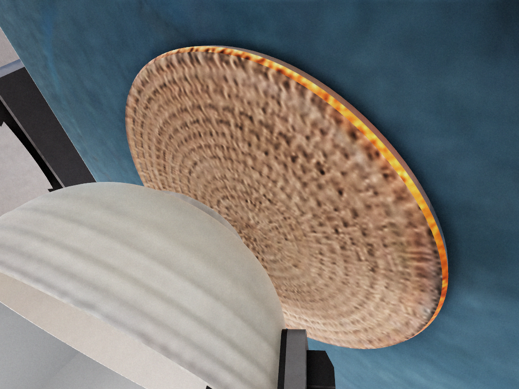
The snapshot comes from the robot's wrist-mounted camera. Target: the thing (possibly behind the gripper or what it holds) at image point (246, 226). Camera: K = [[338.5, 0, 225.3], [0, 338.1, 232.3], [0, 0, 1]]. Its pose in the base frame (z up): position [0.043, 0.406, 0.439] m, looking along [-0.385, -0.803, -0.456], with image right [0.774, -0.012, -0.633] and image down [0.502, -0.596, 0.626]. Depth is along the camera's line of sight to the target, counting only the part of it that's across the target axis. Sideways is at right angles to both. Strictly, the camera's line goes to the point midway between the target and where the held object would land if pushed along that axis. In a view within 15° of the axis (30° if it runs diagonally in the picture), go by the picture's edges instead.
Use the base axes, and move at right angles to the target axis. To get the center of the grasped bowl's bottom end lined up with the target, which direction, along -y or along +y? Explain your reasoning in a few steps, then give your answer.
Move toward the bottom of the picture ≈ 14.7 mm, along [0.89, -0.45, 0.00]
Move to the far side ≈ -1.4 mm, along [-0.45, -0.89, 0.00]
y: 14.7 × -0.45 + -1.4 × -0.89 = -5.4 mm
Final answer: -y
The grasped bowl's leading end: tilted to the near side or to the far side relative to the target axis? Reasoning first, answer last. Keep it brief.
If it were straight, the grasped bowl would be seen about 67° from end-on
It's seen about 62° from end-on
Its tail end leans 67 - 62 = 5° to the near side, so its leading end points to the far side
Final answer: far side
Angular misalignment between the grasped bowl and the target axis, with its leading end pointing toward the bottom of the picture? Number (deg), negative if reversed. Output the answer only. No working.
-14
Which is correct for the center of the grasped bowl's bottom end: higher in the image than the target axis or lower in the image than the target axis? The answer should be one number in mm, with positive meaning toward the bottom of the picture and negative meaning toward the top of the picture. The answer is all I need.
-14.7
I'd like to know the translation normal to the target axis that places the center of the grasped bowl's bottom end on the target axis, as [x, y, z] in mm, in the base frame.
[13.8, -5.4, 0.0]
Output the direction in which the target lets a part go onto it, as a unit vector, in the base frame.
[0.00, 0.00, -1.00]
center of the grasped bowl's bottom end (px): (191, 233)
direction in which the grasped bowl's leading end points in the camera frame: [0.42, -0.75, 0.51]
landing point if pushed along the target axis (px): (222, 204)
